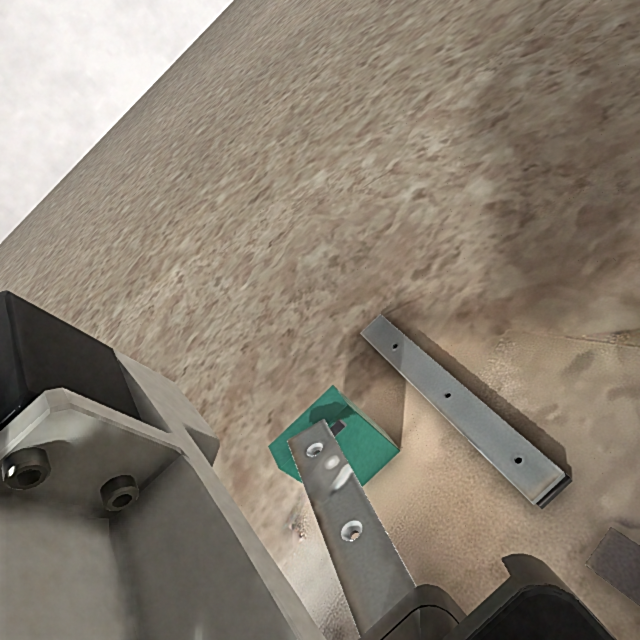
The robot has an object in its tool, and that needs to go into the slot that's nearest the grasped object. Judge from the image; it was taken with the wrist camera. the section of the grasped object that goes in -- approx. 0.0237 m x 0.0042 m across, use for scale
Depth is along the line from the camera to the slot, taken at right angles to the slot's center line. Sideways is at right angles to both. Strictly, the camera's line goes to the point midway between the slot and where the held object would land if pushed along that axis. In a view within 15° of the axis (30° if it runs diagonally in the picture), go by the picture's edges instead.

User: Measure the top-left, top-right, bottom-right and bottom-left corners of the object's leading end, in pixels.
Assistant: (286, 440), (323, 418), (327, 423), (289, 445)

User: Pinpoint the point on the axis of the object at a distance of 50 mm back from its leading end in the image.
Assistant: (332, 487)

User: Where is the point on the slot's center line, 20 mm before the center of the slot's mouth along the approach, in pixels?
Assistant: (340, 462)

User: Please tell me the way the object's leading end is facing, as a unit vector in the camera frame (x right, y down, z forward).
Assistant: [-0.26, -0.29, 0.92]

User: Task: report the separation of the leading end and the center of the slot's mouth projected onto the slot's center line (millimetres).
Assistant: 3 mm

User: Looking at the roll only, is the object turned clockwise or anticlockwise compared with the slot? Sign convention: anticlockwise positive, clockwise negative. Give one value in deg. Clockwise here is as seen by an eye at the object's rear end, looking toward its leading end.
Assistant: -15

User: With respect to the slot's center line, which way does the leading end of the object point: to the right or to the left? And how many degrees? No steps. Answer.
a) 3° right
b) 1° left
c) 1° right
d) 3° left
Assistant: a

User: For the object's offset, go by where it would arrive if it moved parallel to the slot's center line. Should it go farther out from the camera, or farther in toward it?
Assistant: Farther out from the camera, 16 mm.

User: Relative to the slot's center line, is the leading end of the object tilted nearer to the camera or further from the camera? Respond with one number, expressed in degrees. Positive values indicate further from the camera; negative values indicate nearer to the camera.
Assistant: 13

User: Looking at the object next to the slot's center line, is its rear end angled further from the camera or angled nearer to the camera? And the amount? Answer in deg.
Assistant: Nearer, 13°

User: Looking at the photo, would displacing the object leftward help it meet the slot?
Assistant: No

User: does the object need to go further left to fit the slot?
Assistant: no
